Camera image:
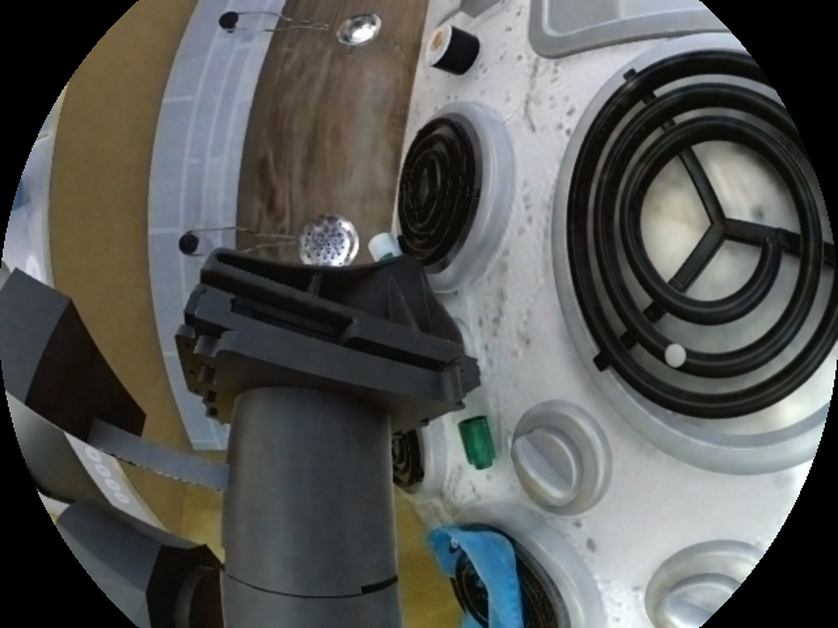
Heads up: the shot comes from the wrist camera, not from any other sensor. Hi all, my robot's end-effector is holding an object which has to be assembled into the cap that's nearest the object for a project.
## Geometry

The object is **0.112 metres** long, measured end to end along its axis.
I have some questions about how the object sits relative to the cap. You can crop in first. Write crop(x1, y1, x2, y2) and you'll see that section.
crop(410, 340, 550, 480)
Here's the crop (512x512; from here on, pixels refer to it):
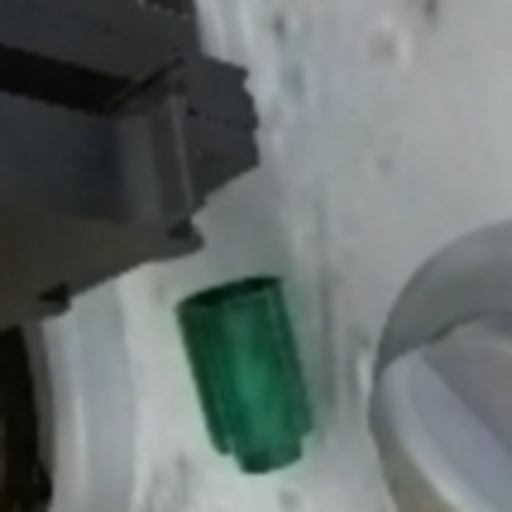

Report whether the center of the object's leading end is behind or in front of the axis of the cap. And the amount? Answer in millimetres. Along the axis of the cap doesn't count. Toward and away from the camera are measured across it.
Unclear from this view: probably between 16.0 mm in front and 1.0 mm behind. A closer look or another angle would help.

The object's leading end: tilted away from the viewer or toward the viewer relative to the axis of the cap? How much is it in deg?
Toward, 8 degrees

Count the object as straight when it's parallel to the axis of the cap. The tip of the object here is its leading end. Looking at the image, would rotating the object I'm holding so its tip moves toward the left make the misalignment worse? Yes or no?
No

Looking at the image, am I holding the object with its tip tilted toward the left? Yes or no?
No

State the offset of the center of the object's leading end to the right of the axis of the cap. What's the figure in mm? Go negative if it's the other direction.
-3.3

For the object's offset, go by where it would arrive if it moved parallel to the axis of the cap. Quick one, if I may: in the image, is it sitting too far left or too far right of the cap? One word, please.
left

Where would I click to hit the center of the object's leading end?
(195, 252)

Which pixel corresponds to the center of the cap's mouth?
(229, 291)

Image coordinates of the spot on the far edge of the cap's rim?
(226, 283)

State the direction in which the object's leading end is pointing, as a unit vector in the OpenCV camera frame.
[0.41, 0.84, -0.36]

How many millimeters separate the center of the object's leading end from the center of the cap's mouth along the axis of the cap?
7.8 mm

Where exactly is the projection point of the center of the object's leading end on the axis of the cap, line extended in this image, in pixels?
(216, 240)
